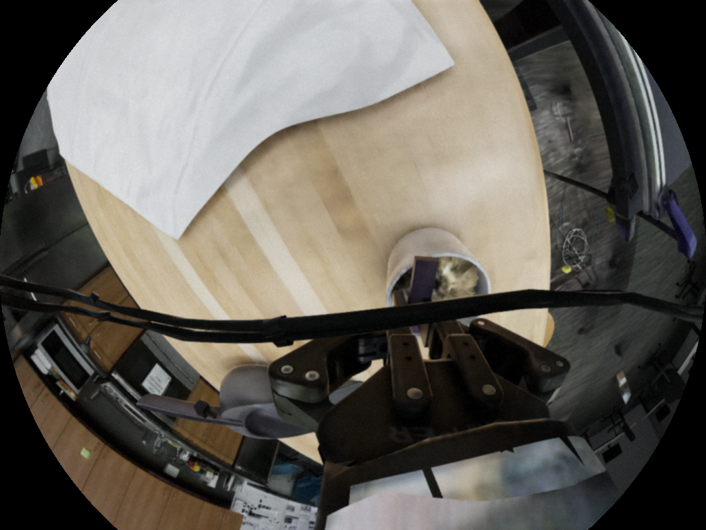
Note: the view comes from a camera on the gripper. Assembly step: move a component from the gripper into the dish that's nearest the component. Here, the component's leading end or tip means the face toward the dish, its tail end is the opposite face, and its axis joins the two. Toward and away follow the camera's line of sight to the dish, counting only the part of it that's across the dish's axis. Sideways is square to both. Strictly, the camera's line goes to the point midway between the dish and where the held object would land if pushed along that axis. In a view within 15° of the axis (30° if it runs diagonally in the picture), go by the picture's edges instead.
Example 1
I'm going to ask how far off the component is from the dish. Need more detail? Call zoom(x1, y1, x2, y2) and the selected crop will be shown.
zoom(320, 160, 570, 410)
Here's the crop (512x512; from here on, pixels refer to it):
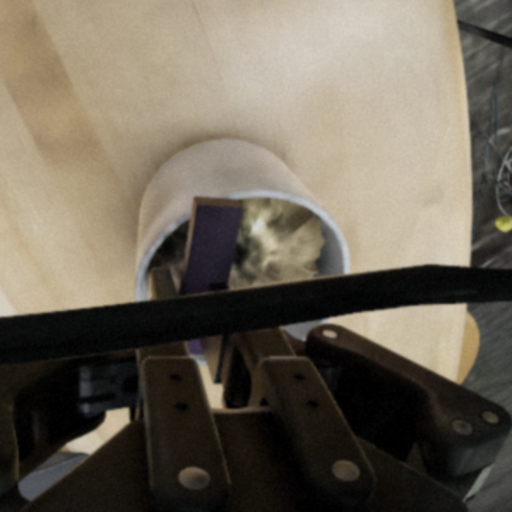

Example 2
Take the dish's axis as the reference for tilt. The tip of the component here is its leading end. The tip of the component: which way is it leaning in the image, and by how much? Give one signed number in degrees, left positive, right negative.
3°

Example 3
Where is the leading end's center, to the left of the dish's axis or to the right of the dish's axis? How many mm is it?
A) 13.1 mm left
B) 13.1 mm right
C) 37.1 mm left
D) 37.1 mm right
A

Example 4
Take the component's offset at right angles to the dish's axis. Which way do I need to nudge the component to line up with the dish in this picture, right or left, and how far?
Right, 13.1 mm

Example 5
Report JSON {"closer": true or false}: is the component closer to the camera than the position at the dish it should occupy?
{"closer": true}

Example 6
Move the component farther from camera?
Yes

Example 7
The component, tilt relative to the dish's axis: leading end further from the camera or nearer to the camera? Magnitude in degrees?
further, 7 degrees

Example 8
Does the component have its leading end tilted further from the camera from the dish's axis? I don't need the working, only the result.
yes

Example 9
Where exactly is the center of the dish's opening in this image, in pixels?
(246, 291)

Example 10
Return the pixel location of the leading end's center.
(202, 275)

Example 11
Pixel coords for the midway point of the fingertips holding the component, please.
(182, 295)

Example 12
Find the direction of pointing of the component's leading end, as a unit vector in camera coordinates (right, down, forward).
[0.09, -0.37, 0.93]

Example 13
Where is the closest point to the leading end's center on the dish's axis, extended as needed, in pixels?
(253, 313)

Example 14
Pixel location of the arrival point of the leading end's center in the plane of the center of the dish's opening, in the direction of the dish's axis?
(197, 253)
